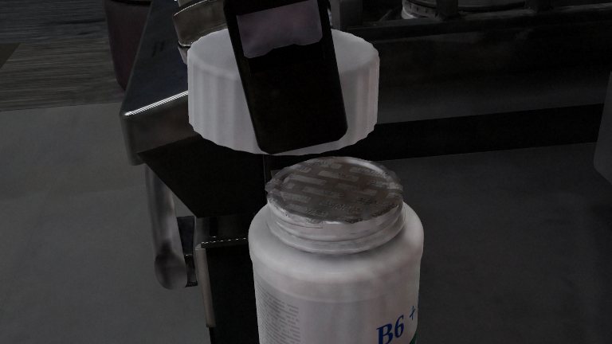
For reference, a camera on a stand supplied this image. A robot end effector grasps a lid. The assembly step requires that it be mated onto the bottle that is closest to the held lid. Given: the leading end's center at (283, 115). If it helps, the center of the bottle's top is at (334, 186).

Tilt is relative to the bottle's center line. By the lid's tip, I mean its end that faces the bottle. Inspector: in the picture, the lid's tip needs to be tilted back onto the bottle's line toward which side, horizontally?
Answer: Right
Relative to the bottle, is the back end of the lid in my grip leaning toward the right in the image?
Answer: Yes
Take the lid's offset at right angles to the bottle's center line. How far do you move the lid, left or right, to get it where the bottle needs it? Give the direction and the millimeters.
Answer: 14 mm right
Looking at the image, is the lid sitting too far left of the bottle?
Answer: Yes
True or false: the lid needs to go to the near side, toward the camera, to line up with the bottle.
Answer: False
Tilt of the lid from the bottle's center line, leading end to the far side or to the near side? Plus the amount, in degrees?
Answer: Near side, 1 degree
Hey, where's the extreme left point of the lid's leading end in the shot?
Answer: (189, 113)
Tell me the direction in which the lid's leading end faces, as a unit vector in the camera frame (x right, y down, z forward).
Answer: [-0.03, 0.89, 0.45]
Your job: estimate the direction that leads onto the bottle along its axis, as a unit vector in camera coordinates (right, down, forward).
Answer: [0.03, 0.88, 0.47]
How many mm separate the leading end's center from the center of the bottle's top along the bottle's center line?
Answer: 23 mm
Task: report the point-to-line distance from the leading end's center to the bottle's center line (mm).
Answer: 14 mm
